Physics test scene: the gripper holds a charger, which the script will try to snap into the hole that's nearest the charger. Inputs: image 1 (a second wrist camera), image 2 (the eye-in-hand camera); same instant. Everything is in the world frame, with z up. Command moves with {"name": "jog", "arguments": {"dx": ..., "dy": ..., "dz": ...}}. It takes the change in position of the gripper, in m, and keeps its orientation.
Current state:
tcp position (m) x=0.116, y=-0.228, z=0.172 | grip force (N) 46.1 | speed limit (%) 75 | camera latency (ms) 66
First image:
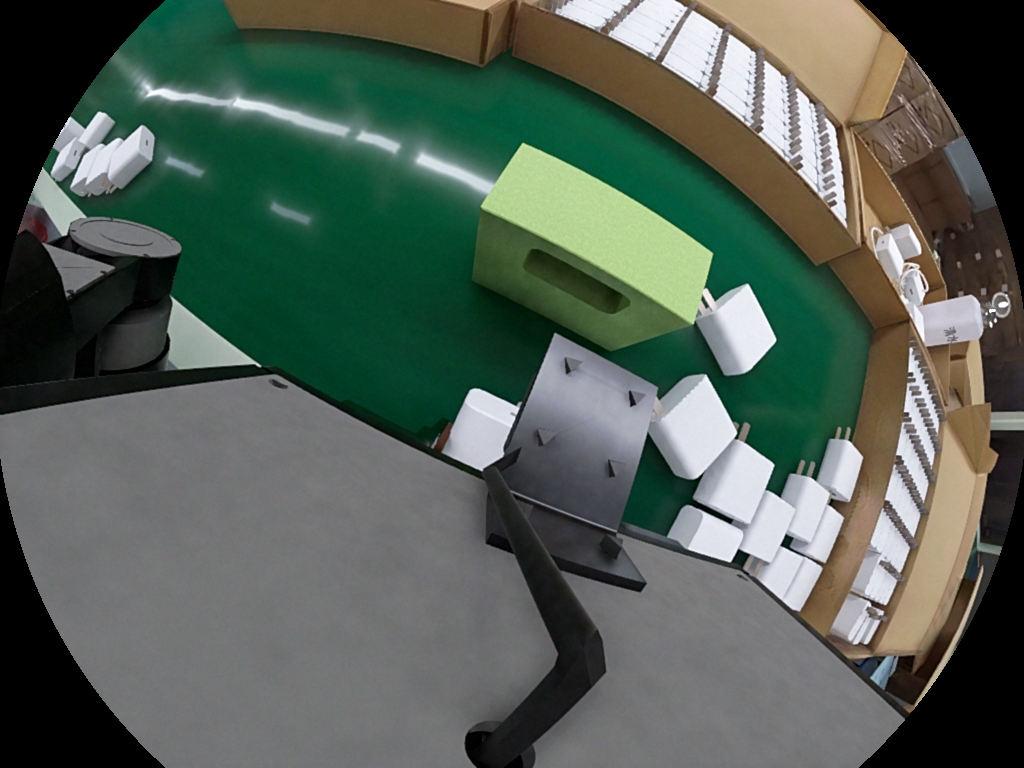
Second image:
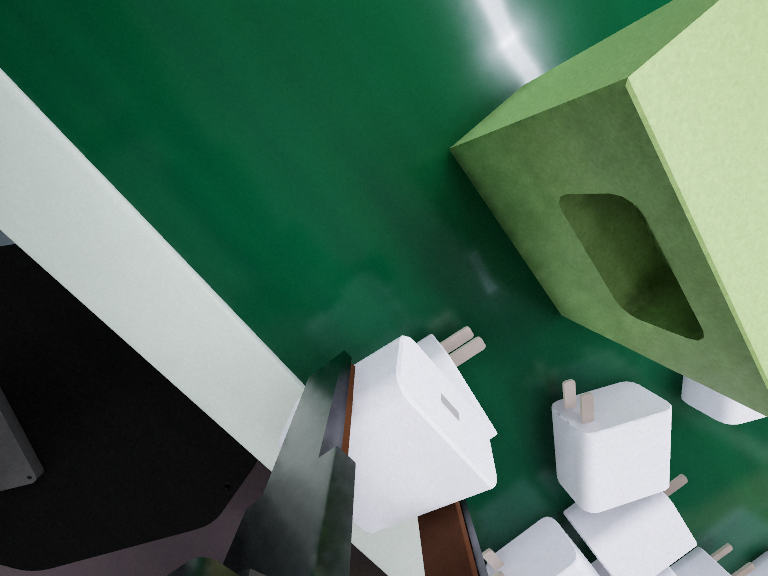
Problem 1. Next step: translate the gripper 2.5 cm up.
{"name": "jog", "arguments": {"dx": 0.000, "dy": 0.000, "dz": 0.025}}
